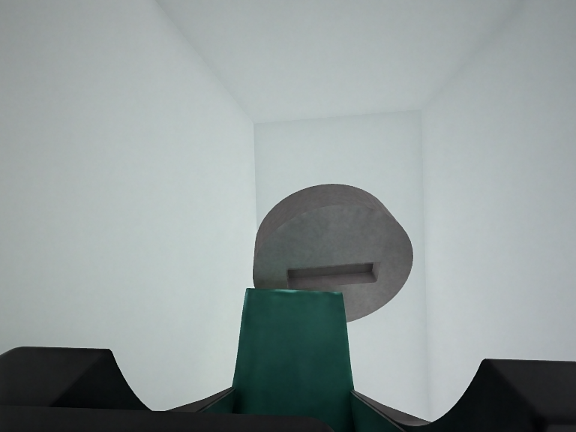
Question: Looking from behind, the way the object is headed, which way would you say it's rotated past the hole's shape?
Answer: Clockwise.
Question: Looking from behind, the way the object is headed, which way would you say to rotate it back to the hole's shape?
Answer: Counterclockwise.
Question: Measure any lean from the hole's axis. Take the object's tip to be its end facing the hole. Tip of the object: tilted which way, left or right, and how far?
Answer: 7° to the right
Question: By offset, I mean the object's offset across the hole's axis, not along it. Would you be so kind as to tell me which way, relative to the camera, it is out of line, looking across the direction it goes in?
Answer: Away from the camera
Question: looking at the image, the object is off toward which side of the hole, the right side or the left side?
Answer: the left side
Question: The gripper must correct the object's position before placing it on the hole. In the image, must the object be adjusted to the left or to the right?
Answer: To the right
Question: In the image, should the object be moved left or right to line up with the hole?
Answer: Right
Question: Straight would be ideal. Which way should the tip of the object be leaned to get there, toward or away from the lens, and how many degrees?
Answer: Away from the lens, 6°
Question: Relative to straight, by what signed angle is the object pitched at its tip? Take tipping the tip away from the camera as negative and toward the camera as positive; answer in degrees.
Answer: +6°
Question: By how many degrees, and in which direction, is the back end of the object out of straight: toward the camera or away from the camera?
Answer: 6°, away from the camera
